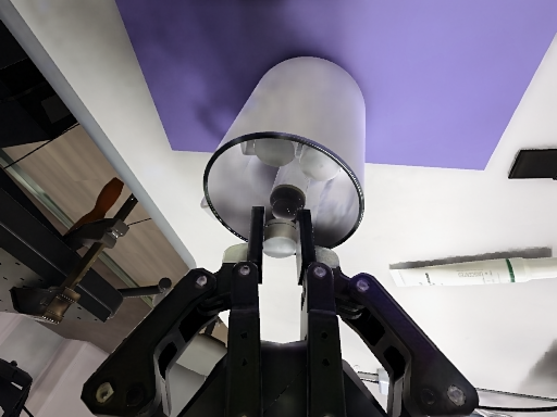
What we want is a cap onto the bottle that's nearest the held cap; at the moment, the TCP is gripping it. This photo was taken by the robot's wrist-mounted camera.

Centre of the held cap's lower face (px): (279, 229)
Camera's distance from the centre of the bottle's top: 18.7 cm
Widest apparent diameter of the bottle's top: 25 px
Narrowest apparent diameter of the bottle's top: 17 px

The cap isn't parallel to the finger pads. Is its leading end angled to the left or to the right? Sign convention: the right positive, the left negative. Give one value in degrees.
0

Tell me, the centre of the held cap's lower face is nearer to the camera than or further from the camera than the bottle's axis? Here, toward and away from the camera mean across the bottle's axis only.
Nearer

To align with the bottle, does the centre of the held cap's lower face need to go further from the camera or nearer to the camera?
Further
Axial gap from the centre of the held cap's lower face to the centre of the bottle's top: 16 mm
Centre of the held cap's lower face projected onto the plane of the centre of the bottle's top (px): (284, 211)

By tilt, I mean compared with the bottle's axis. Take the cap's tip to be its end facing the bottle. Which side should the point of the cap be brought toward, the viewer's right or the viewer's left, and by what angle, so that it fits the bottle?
The viewer's right, 12°
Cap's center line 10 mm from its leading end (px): (279, 243)
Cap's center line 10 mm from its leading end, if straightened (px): (275, 242)
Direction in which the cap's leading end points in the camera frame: [0.00, -0.73, 0.69]
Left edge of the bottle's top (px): (271, 209)
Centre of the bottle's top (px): (284, 212)
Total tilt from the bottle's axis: 12 deg
